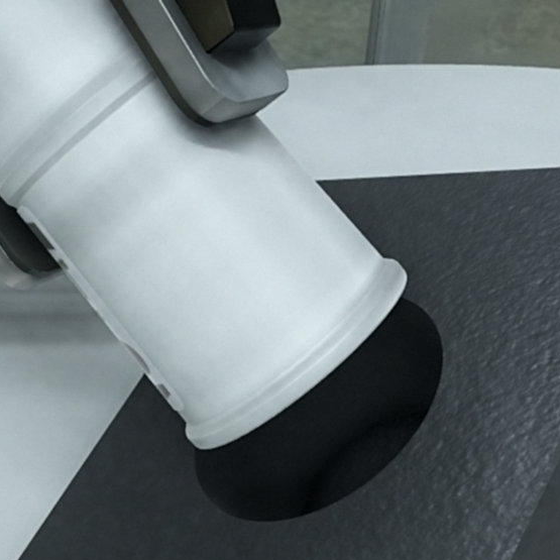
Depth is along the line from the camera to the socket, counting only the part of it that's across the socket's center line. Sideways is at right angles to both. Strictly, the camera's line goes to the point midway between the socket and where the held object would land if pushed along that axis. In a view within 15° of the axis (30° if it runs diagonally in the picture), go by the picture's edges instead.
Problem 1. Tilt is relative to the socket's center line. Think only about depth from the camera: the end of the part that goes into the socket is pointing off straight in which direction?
Toward the camera

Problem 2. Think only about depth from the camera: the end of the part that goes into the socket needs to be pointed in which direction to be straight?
Away from the camera

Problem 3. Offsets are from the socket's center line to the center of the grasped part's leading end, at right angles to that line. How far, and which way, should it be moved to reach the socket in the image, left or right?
3 mm left

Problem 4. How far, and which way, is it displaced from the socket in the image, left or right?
3 mm right

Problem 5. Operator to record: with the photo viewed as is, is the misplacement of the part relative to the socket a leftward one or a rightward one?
Rightward
